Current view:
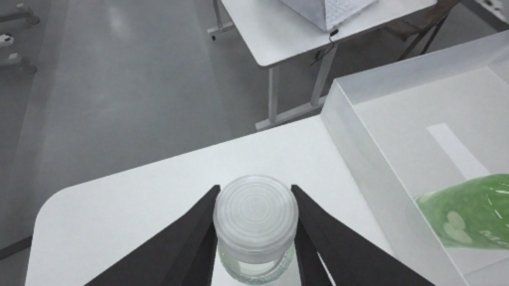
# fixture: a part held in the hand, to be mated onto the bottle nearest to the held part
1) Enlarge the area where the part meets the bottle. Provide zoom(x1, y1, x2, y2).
zoom(190, 116, 360, 286)
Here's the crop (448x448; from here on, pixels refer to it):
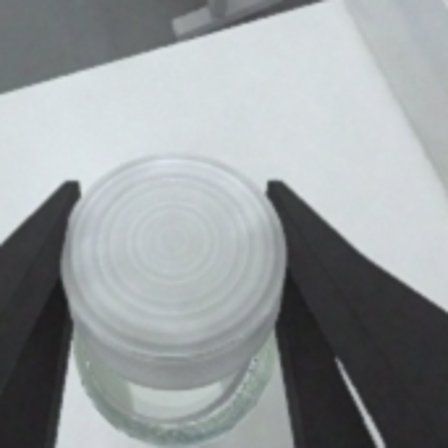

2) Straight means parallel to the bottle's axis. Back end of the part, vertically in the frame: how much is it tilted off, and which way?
21°, up

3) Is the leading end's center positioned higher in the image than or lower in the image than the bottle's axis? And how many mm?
higher, 7.6 mm

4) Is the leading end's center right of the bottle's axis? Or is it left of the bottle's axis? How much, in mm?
right, 2.7 mm
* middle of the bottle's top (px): (165, 320)
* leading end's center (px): (174, 274)
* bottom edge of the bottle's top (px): (164, 419)
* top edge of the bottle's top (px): (165, 234)
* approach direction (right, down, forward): [0.06, 0.44, 0.90]
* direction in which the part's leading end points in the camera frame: [0.03, 0.73, 0.68]
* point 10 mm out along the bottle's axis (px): (161, 319)

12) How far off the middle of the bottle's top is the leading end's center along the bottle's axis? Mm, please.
Hard to tell when looking along the axis: probably 6 to 20 mm. A side view would settle it.
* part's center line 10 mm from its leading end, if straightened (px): (171, 268)
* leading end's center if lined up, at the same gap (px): (160, 318)
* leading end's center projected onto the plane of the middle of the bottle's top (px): (177, 281)
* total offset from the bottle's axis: 8.1 mm
